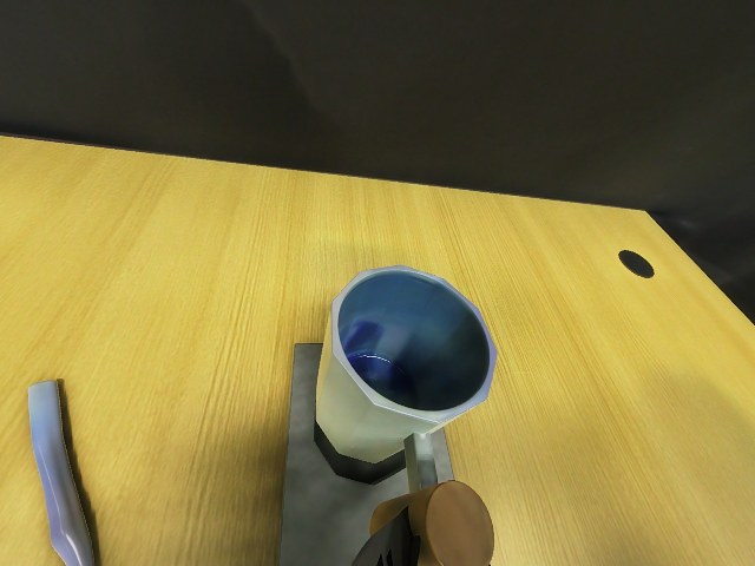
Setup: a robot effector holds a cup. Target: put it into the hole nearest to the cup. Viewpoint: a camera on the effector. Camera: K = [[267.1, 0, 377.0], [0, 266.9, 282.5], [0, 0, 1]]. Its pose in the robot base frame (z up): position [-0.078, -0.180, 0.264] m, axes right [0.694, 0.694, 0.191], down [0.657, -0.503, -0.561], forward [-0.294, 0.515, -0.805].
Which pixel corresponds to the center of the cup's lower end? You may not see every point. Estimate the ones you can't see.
(369, 399)
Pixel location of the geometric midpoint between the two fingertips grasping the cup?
(434, 497)
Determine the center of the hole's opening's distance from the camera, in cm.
23.2 cm
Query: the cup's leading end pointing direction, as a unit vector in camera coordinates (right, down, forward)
[-0.24, 0.65, 0.72]
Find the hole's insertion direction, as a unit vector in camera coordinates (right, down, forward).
[-0.19, 0.56, 0.81]
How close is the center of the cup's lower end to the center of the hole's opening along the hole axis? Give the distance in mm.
Can't tell exactly from nearly end-on: probably 8 to 32 mm. A side view would settle it.
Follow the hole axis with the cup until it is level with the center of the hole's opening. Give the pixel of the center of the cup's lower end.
(366, 402)
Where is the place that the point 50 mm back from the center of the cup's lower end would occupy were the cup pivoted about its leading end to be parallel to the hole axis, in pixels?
(382, 381)
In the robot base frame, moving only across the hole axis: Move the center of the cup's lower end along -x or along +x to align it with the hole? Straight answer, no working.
+x
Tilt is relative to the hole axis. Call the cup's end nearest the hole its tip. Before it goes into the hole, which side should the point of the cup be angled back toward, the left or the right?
It should be angled back toward the right.
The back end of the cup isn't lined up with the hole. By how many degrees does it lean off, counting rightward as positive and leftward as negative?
+3°
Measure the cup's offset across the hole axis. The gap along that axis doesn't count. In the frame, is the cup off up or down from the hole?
up
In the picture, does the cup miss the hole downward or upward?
It misses upward in the picture.
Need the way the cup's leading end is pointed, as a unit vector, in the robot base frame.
[0.05, -0.12, -0.99]
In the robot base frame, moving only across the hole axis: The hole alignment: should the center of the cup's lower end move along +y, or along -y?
-y
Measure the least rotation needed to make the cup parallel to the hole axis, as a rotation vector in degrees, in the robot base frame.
[7, 3, 0]
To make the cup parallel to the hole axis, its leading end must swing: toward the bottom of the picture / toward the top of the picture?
up
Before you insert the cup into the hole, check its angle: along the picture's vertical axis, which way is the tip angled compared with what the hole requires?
Down
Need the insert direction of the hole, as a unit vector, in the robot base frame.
[0.00, 0.00, -1.00]
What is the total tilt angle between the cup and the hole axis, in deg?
7 degrees
